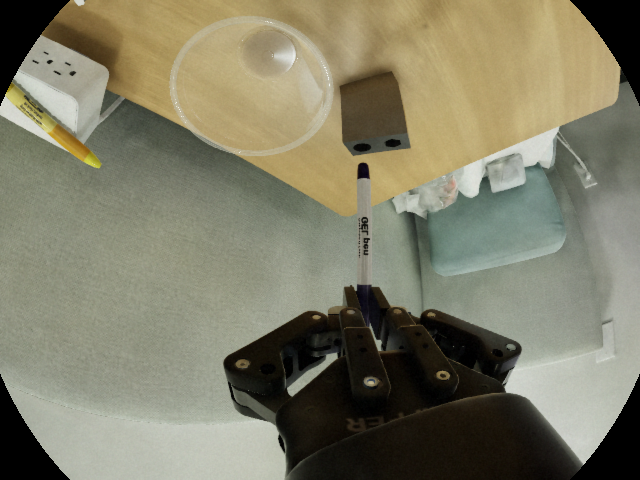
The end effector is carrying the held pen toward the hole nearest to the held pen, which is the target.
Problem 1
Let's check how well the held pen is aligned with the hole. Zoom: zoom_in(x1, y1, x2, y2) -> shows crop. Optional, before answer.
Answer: zoom_in(290, 120, 390, 220)
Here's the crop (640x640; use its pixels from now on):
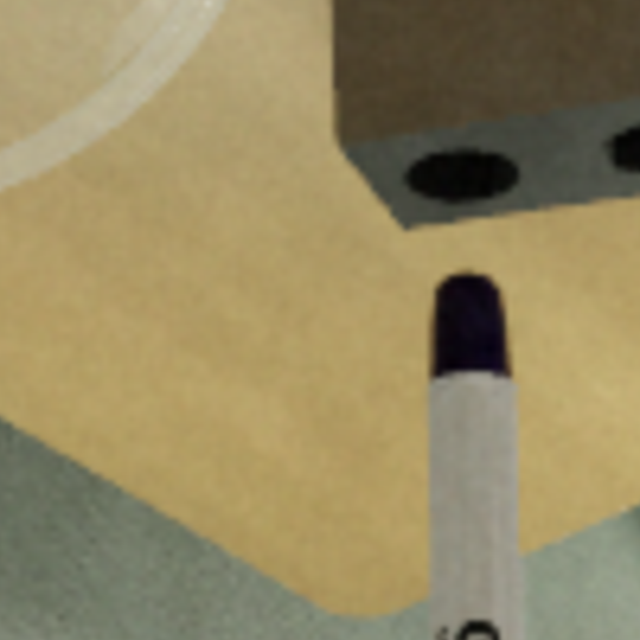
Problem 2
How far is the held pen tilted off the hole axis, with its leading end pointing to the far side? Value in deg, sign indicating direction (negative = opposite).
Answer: 0
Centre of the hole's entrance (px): x=462, y=176
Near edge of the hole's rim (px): x=460, y=149
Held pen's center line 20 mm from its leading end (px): x=471, y=432
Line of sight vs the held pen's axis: 65 deg
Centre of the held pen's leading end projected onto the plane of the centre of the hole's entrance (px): x=461, y=188
